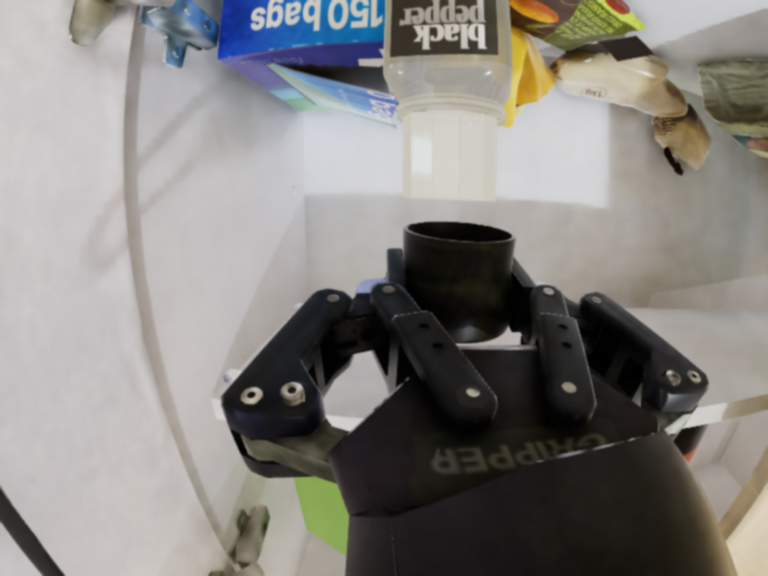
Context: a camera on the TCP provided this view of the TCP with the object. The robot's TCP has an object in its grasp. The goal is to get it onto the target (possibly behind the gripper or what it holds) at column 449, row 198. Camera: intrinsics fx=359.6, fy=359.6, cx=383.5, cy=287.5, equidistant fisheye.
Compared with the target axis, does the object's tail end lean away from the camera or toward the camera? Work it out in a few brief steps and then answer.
Leading end at [460, 229]
30 mm back along its center line: [454, 298]
If it were straight, that would be at [456, 299]
The difference has a component of 1.3 px away from the camera
At about 0.71 px/mm, that's 1.3 / 0.71 = 1.8 mm
Its tail end leans asin(1.8 / 30) = 3° that way, so its leading end points toward the camera
Final answer: away
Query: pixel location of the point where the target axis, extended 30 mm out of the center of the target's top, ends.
[447, 264]
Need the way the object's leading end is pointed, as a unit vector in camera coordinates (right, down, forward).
[0.01, -0.94, -0.34]
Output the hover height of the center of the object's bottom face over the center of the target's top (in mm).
12.4 mm
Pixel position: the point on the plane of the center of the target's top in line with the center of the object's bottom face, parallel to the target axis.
[461, 199]
